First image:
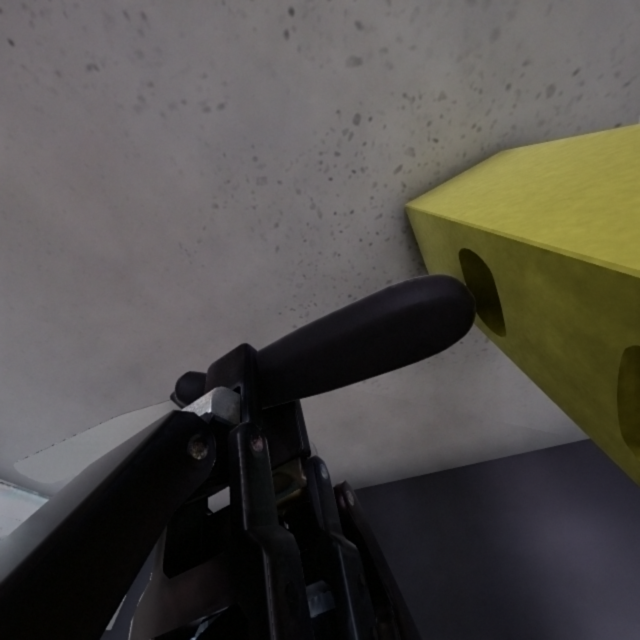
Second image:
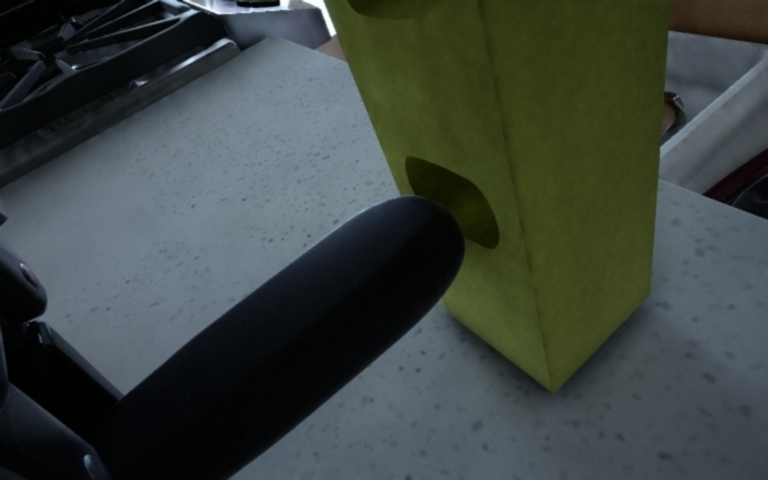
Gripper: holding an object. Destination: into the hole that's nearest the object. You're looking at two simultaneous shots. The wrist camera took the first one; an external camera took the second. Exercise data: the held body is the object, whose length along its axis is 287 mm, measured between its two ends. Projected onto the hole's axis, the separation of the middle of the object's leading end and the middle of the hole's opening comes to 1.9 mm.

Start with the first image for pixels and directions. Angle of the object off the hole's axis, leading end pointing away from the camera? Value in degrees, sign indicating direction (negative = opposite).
-1

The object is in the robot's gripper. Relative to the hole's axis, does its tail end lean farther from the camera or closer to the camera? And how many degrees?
farther, 1°

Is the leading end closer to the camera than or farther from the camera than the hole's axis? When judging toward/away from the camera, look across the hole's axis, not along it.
farther

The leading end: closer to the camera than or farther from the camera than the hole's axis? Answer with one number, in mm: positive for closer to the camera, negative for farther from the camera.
-2.5

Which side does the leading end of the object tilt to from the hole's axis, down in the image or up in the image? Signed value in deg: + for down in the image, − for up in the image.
1

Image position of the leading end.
[472, 296]

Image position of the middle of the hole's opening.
[481, 293]

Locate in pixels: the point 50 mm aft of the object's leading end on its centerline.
[339, 348]

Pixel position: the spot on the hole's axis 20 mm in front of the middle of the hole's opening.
[420, 318]

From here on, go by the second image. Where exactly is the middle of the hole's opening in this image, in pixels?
[448, 201]

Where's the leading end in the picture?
[448, 215]

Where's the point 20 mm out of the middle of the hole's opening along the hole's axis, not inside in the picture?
[385, 251]

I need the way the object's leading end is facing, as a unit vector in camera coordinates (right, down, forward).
[0.76, -0.60, 0.24]

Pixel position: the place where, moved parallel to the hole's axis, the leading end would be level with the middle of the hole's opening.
[454, 210]

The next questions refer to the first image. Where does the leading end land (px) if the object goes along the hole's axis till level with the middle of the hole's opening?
[478, 293]

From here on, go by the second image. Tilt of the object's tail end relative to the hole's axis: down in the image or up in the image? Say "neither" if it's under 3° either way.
neither

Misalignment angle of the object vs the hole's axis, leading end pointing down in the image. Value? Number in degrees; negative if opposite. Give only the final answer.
0
